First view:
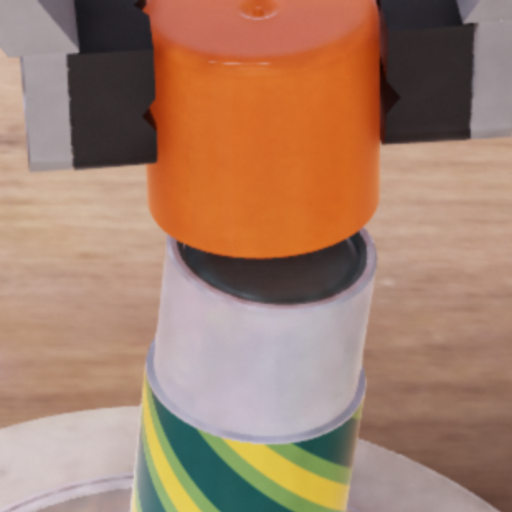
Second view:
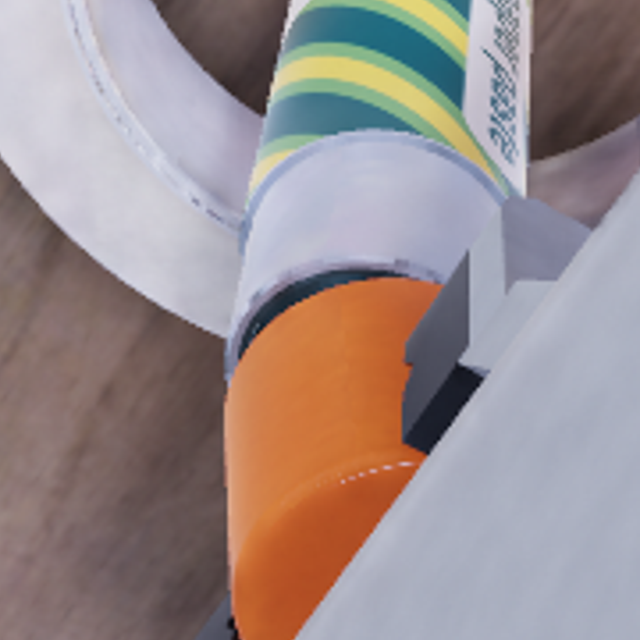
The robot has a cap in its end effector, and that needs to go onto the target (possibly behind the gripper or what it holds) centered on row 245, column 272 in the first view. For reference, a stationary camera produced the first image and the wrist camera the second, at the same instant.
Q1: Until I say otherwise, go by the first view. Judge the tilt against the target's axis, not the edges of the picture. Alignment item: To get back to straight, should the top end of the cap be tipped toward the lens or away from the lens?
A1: The top end should be tipped 4° toward the lens.
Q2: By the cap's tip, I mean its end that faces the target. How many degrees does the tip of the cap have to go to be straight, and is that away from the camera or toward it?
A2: 4°, away from the camera
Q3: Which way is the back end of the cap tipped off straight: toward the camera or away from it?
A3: The back end is tipped away from the camera.
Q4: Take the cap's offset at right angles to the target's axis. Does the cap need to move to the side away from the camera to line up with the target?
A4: No
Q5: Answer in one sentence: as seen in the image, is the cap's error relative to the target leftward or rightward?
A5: Its error is leftward.
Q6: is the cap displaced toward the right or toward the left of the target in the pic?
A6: toward the left
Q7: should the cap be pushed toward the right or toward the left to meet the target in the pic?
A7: toward the right
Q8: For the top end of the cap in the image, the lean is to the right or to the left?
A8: left
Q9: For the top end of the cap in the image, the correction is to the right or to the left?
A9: right
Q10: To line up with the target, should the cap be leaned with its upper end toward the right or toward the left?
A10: Its upper end should be leaned toward the right.
